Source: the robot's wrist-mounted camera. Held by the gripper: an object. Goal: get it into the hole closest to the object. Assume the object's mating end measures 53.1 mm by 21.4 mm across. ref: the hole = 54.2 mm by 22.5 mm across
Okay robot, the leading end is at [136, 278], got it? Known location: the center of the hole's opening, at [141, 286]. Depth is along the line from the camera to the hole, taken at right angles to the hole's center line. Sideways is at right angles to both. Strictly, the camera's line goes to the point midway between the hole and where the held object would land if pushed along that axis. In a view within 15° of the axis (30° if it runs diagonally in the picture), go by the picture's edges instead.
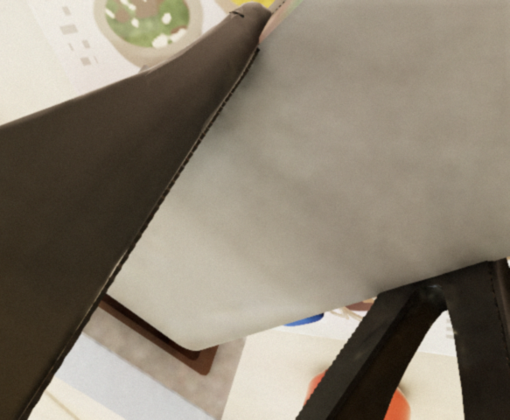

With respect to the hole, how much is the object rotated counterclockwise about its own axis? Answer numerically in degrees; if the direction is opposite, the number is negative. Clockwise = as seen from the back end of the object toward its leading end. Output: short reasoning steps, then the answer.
Across its leading end, its midline runs from [70, 230] to [198, 323]
Matched to the hole, that would run from [69, 232] to [199, 321]
So it's rolled about 2° clockwise
=> -2
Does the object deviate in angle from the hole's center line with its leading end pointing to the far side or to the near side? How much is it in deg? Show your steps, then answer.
Leading end at [136, 278]
50 mm back along its center line: [233, 215]
If it were straight, that would be at [238, 218]
The difference has a component of 2.6 px to the near side
At about 3.09 px/mm, that's 2.6 / 3.09 = 0.8 mm
Its back end leans asin(0.8 / 50) = 1° that way, so its leading end points to the far side
=> Far side, 1°
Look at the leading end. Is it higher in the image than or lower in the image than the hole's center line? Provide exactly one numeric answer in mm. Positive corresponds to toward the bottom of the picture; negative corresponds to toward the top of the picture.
-3.0
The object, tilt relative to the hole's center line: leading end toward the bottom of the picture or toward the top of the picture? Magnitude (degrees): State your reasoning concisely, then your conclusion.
Leading end at [136, 278]
50 mm back along its center line: [233, 215]
If it were straight, that would be at [238, 218]
The difference has a component of 4.9 px toward the top of the picture
At about 4.39 px/mm, that's 4.9 / 4.39 = 1.1 mm
Its back end leans asin(1.1 / 50) = 1° that way, so its leading end points toward the bottom of the picture
=> Down, 1°
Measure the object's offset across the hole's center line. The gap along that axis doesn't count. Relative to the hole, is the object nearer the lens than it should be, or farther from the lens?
Nearer
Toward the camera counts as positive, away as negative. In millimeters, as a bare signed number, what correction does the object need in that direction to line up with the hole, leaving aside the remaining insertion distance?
-2.3
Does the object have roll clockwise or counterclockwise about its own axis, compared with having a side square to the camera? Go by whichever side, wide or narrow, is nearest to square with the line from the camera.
Counterclockwise
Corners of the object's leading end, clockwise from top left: [88, 205], [210, 296], [186, 352], [51, 256]
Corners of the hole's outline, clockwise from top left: [87, 209], [218, 303], [196, 363], [51, 266]
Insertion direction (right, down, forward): [-0.52, 0.37, 0.77]
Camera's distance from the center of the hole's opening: 16.0 cm
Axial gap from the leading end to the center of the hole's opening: 3.4 mm
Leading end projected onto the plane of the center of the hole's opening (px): [131, 281]
